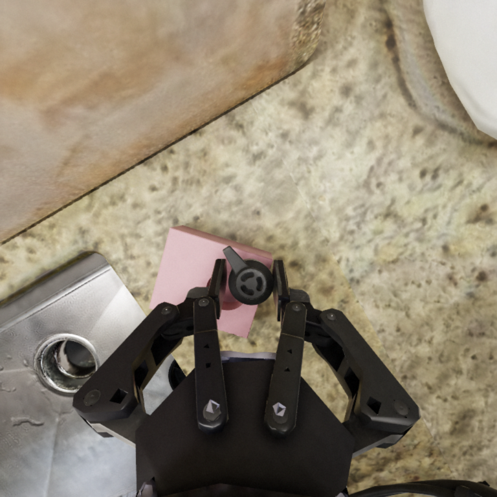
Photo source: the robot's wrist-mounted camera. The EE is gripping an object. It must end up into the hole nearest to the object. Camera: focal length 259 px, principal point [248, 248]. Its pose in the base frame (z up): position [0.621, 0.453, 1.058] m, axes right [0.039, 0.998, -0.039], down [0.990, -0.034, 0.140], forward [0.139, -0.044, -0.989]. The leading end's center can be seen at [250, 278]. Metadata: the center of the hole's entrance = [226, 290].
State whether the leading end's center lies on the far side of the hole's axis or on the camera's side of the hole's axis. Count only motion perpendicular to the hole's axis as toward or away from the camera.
Camera's side
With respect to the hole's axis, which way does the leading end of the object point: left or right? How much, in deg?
Left, 2°
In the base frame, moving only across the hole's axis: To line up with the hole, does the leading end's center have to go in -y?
Yes
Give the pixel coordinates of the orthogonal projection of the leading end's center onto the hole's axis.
[226, 292]
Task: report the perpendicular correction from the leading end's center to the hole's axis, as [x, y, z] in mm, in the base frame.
[10.3, -18.8, 0.0]
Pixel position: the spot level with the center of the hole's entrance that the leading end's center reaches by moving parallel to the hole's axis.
[250, 277]
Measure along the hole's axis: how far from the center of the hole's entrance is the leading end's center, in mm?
3.3 mm
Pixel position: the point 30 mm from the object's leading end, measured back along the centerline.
[252, 283]
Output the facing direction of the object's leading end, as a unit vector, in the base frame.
[0.15, -0.08, -0.98]
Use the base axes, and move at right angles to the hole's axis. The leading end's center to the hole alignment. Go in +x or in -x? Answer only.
+x
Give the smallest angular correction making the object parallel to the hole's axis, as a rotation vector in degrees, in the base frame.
[5, 9, 0]
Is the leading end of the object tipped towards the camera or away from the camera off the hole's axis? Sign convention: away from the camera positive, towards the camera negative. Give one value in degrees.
10
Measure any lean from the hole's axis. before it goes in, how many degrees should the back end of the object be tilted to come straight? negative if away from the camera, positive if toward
-10°
